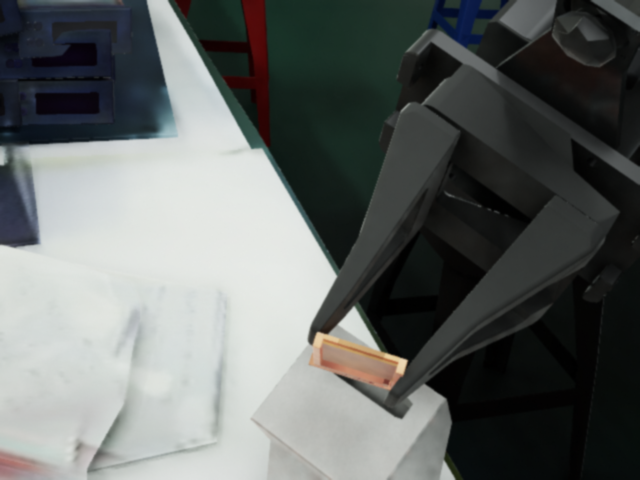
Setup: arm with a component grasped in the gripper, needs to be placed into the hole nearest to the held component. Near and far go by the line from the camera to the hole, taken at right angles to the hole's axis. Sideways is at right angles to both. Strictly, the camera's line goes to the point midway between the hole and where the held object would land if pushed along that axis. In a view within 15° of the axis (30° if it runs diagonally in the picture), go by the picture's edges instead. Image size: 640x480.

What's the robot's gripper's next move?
Swing the component's tail end 6° to the left and 11° away from the viewer, pivoting on its leading end. Turn it 20° clockwise, as seen from its tail end. Shift the component 2.0 mm to the right and 1.1 mm away from the viewer. Then slide it straight in.

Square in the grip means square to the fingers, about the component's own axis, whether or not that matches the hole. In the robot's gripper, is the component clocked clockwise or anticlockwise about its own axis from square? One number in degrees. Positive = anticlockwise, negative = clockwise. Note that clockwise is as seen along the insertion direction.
21

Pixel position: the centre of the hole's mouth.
[366, 382]

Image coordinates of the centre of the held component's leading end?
[356, 373]

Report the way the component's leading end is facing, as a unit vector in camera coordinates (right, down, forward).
[0.00, 0.31, 0.95]

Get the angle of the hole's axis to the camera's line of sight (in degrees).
19

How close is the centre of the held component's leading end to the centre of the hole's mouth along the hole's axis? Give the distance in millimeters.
16.4 mm

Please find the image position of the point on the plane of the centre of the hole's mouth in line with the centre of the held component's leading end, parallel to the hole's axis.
[363, 387]
